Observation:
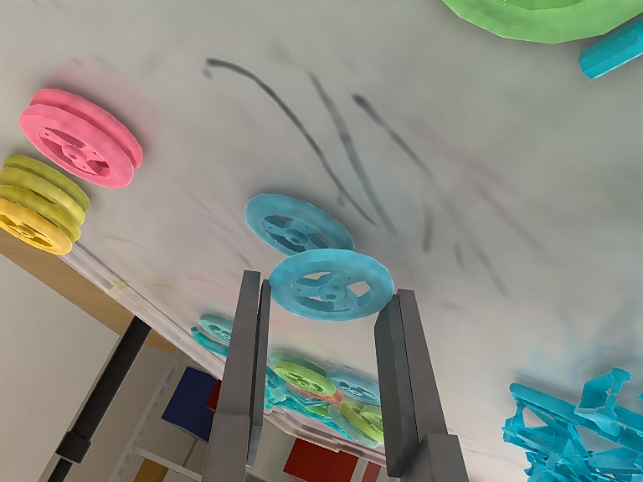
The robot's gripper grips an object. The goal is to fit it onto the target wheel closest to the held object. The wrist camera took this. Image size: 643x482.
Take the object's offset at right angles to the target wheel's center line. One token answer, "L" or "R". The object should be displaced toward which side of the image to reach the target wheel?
L

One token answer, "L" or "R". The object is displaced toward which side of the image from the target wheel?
R

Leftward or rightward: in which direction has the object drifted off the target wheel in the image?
Rightward

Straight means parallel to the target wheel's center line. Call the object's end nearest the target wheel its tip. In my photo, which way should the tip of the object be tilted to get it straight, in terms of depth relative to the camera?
Toward the camera

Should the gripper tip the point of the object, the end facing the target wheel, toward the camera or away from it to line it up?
Toward the camera

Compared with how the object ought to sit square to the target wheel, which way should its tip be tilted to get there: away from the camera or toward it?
Toward it

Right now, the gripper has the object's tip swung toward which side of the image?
Left

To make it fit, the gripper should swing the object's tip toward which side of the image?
Right

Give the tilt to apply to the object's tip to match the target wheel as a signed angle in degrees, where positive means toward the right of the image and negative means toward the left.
+18°

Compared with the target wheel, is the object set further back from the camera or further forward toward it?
Further forward
